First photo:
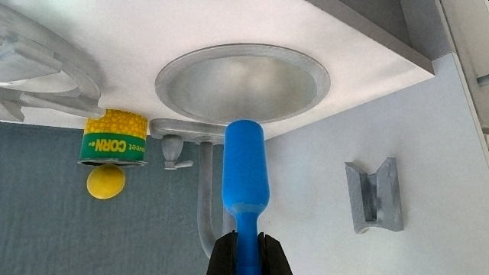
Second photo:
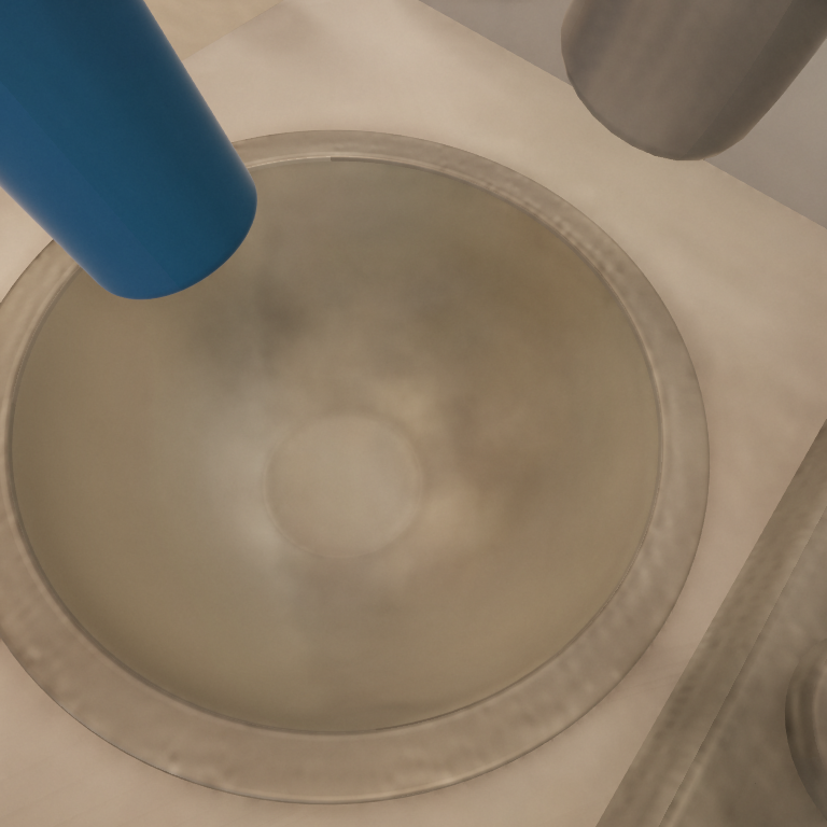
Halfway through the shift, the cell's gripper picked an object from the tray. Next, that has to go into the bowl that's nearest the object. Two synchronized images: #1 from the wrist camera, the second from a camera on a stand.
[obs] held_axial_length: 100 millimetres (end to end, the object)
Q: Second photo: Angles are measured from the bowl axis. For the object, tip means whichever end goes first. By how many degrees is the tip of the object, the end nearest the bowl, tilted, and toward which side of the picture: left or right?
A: 20° to the right
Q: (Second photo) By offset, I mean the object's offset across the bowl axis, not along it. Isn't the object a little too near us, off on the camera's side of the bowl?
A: No
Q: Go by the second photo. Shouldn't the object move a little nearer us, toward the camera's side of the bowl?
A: Yes
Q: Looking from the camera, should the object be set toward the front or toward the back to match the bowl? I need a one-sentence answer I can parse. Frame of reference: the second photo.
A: It should be set toward the front.
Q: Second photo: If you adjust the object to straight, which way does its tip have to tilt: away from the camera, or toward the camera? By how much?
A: Away from the camera, 9 degrees
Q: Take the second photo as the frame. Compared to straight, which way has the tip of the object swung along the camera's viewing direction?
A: Toward the camera
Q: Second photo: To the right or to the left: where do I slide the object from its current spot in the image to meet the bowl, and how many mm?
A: To the right, 27 mm
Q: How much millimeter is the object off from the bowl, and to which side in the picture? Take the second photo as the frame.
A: 27 mm to the left
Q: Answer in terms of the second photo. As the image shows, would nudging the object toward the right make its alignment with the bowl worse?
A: No
